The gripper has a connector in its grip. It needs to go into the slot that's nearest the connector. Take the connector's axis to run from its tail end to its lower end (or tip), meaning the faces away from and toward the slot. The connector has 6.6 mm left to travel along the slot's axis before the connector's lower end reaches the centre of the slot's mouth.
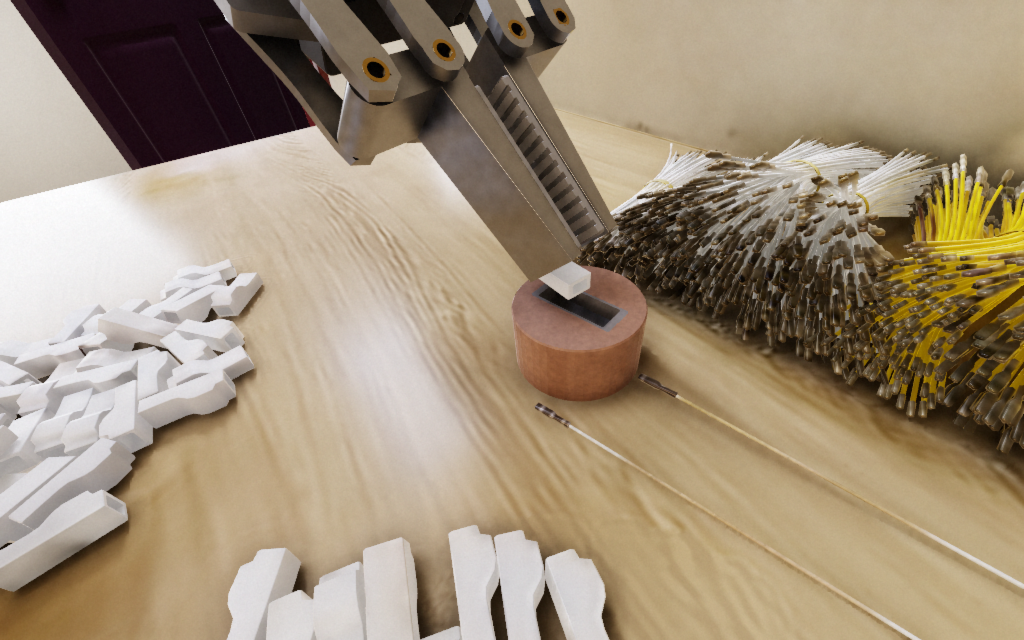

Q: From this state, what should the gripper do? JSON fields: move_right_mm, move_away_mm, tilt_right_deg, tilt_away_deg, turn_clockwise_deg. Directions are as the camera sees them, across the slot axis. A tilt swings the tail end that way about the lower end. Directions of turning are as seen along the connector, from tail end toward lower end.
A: {"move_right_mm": 8.3, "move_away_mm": -6.4, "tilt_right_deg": 1, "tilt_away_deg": 1, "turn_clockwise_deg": -12}
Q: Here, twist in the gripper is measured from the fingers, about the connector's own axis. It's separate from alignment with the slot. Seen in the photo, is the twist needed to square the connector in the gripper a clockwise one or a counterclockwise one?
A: It's a counterclockwise twist.
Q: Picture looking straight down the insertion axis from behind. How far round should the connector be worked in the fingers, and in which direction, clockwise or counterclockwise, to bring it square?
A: 11.8° counterclockwise
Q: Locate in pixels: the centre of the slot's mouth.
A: [577, 302]
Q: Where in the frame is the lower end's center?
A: [553, 276]
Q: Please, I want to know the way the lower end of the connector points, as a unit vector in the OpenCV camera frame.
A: [0.10, 0.73, 0.68]
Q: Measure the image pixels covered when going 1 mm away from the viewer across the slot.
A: 1.8
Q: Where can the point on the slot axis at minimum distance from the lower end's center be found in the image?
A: [578, 287]
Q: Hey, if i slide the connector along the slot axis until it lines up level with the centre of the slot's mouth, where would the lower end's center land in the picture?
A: [554, 291]
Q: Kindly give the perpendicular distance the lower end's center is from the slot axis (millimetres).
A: 11
